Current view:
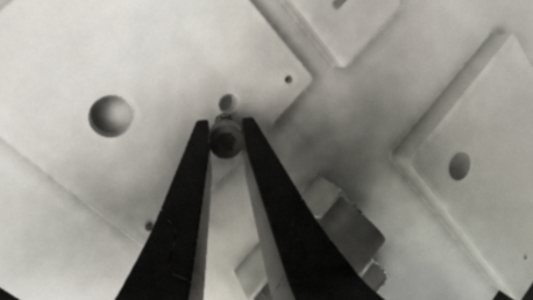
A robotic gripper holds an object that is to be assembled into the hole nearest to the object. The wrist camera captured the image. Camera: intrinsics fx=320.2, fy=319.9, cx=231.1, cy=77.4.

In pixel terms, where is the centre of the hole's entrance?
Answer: [228, 104]
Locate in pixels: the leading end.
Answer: [223, 121]
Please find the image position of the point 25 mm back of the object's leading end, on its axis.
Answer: [226, 139]
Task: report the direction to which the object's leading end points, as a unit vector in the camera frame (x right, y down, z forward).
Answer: [-0.06, -0.12, 0.99]
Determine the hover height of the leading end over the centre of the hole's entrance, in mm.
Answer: 2.7 mm
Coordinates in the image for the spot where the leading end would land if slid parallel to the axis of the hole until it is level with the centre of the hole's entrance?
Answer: [222, 120]
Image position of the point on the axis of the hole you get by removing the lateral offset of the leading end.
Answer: [230, 105]
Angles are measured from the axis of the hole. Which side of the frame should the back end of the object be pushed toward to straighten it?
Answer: Right
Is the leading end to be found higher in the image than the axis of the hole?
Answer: no
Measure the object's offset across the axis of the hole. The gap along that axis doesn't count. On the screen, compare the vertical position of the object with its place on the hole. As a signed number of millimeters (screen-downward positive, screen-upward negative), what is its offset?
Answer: +7.4 mm
